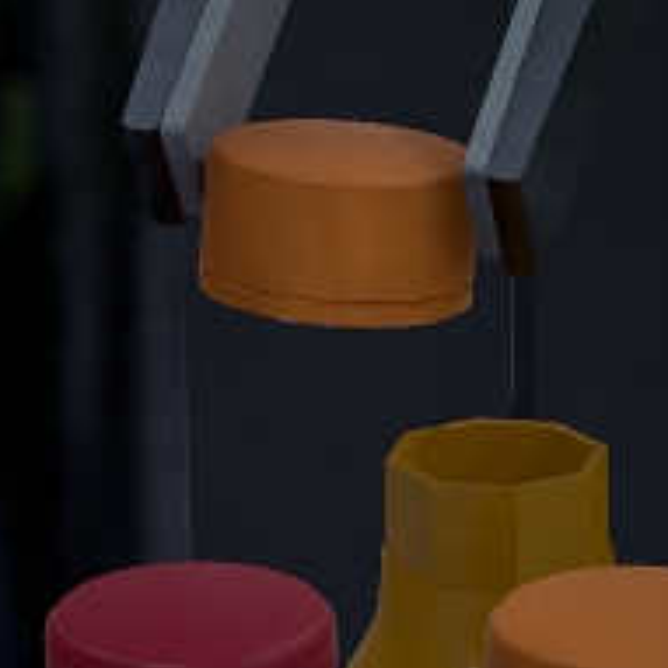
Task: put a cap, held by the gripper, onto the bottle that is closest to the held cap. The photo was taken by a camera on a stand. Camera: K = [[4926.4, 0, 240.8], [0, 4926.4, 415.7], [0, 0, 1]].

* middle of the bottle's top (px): (497, 453)
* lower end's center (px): (335, 294)
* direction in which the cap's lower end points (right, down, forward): [-0.06, 0.96, 0.27]
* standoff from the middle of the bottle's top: 21.9 mm
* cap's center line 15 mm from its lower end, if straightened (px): (332, 172)
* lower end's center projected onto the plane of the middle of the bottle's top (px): (338, 470)

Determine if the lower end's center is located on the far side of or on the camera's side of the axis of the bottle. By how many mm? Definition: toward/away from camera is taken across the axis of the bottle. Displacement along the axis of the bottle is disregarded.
camera's side, 5.6 mm

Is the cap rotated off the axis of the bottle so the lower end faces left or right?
left

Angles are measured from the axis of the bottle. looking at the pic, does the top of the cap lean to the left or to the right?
right

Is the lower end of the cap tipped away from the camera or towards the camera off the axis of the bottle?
towards

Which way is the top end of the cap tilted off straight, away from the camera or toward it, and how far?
Away from the camera, 3 degrees
